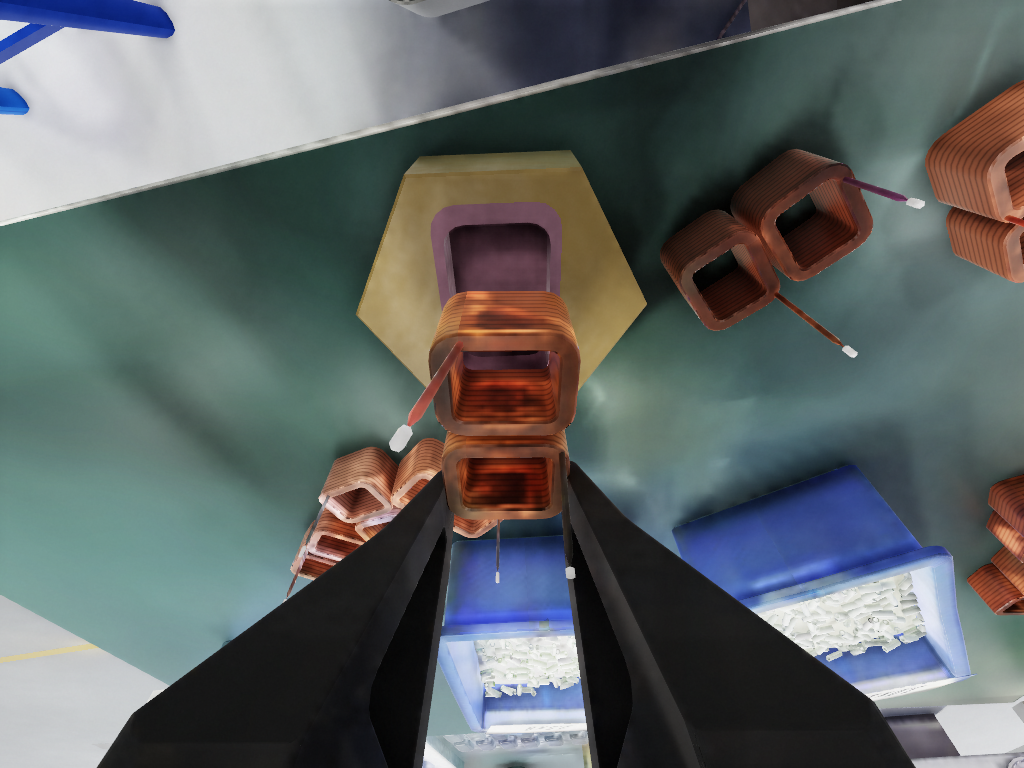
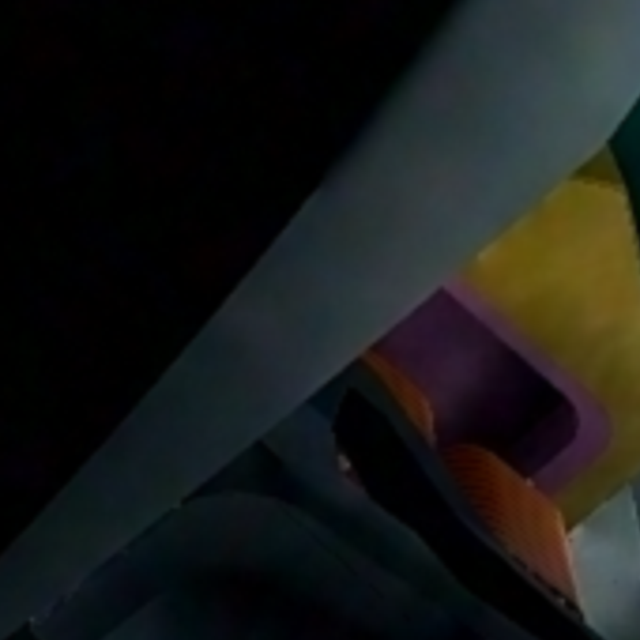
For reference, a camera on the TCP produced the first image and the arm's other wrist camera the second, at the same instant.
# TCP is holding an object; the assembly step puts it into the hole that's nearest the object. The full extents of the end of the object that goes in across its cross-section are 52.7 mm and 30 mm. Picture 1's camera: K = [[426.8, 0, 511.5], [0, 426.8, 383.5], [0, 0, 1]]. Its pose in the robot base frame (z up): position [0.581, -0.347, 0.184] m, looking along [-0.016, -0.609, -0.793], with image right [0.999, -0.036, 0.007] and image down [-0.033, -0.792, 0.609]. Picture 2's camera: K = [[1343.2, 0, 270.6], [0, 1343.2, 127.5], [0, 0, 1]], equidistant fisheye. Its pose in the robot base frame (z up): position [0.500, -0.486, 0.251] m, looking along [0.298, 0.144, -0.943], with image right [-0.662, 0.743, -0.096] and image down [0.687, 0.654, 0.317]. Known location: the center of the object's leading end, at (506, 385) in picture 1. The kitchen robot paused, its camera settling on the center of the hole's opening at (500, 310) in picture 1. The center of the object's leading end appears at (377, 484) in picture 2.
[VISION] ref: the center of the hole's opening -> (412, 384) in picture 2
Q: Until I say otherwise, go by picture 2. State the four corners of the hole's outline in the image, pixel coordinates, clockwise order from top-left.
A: (223, 341), (357, 212), (596, 422), (461, 534)
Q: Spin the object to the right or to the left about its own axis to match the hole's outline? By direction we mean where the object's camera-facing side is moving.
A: left
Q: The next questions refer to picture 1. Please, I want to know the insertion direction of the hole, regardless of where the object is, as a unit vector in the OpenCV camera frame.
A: [-0.01, -0.61, 0.79]
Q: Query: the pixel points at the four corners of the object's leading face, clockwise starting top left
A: (440, 290), (570, 290), (557, 459), (457, 459)
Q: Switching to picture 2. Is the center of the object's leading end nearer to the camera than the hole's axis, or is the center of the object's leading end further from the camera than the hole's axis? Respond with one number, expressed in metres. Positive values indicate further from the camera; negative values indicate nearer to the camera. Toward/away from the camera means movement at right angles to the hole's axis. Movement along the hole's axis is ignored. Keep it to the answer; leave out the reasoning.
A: -0.002
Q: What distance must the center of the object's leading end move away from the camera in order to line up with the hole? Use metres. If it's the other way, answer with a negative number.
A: 0.002
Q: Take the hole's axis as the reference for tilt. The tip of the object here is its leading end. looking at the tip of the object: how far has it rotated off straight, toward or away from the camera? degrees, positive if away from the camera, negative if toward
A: -3°
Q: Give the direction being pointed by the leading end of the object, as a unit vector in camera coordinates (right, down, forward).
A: [0.03, -0.37, 0.93]
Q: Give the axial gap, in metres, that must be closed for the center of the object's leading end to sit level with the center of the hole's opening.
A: 0.033 m
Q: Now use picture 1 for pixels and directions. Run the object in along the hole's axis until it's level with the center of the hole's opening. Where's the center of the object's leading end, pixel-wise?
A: (506, 324)
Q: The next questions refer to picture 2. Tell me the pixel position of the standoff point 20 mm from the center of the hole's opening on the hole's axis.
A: (412, 450)
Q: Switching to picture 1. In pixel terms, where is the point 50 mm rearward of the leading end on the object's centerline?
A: (503, 550)
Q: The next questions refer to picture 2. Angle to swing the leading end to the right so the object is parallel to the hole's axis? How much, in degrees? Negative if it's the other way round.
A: 4
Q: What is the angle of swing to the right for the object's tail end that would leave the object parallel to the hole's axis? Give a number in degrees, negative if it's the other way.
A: -4
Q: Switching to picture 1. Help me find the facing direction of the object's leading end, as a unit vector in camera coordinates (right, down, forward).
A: [0.00, -0.54, 0.84]
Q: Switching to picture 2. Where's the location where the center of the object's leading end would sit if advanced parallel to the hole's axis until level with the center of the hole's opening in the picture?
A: (382, 371)
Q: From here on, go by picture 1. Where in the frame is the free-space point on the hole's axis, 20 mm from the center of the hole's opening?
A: (499, 343)
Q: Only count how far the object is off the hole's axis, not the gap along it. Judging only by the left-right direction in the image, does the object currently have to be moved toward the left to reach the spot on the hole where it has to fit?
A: Yes
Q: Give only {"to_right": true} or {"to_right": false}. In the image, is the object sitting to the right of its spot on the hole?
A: {"to_right": true}
